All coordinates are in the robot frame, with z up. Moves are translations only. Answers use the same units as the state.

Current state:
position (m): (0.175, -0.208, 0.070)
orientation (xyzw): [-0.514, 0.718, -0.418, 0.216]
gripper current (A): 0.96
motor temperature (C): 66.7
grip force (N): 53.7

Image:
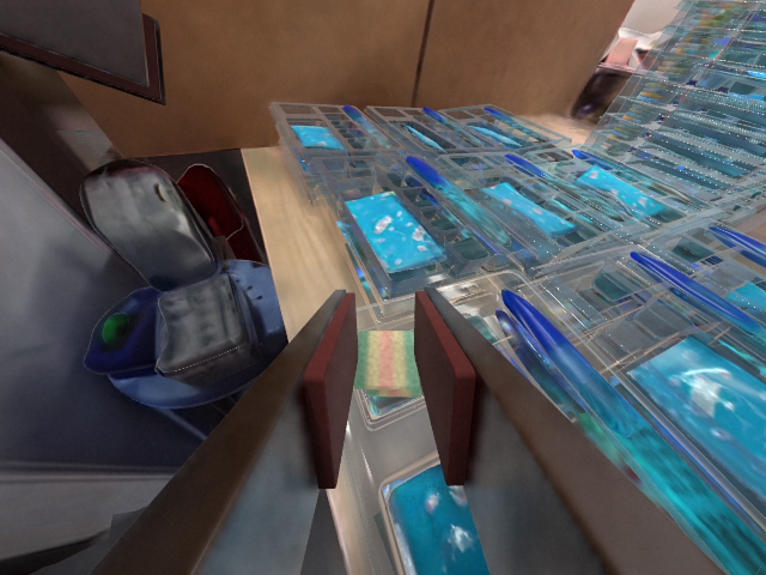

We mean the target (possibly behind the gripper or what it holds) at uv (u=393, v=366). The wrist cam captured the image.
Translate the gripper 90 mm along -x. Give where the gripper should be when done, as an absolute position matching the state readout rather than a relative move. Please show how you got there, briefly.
Now at (0.175, -0.208, 0.070)
Move by (-0.090, 0.000, 0.000)
x: 0.175 - 0.090 = 0.085
y: -0.208 + 0.000 = -0.208
z: 0.070 + 0.000 = 0.070
So: (0.085, -0.208, 0.070)
